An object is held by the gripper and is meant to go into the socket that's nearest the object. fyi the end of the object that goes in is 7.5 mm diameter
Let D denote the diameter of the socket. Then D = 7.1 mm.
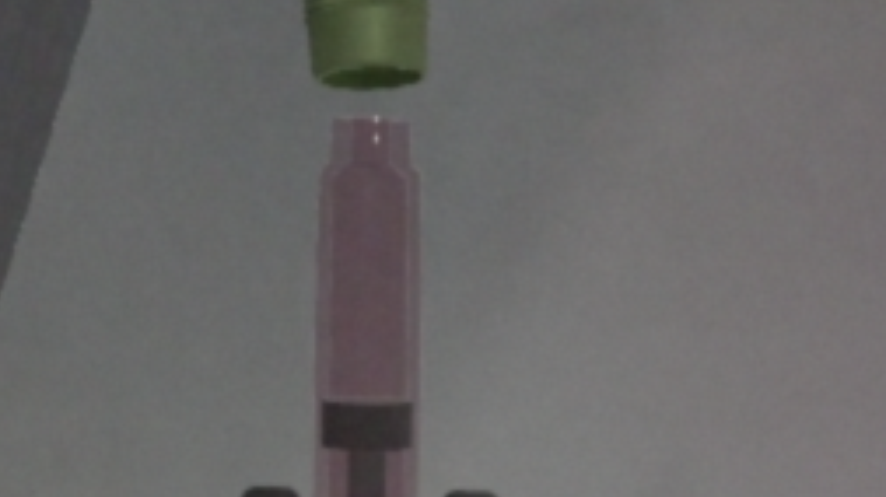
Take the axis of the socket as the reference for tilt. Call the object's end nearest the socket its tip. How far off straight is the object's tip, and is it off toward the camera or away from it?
8°, toward the camera

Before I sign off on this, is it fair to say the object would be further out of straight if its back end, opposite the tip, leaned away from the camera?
Yes

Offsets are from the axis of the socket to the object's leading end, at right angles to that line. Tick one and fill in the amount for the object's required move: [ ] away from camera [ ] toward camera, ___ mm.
Away from camera, 3.0 mm

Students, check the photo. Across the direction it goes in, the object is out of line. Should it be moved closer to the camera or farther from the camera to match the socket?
Farther

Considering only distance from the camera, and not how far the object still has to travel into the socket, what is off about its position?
It is too close to the camera

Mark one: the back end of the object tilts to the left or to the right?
left
